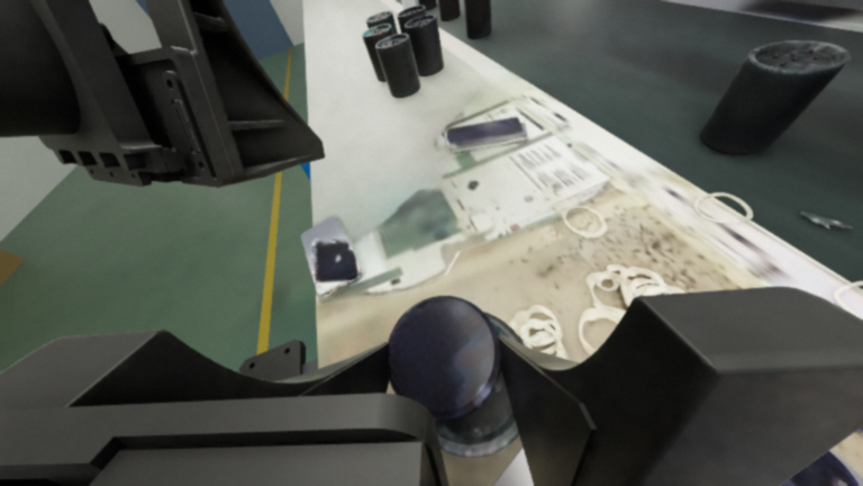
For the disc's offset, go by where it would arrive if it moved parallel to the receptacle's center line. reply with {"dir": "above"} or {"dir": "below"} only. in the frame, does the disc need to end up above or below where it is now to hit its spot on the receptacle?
{"dir": "below"}

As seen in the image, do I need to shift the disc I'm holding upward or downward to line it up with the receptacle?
downward

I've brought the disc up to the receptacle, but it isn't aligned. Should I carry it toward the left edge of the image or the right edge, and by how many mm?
The right edge, 9.1 mm

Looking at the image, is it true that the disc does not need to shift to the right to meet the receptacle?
No
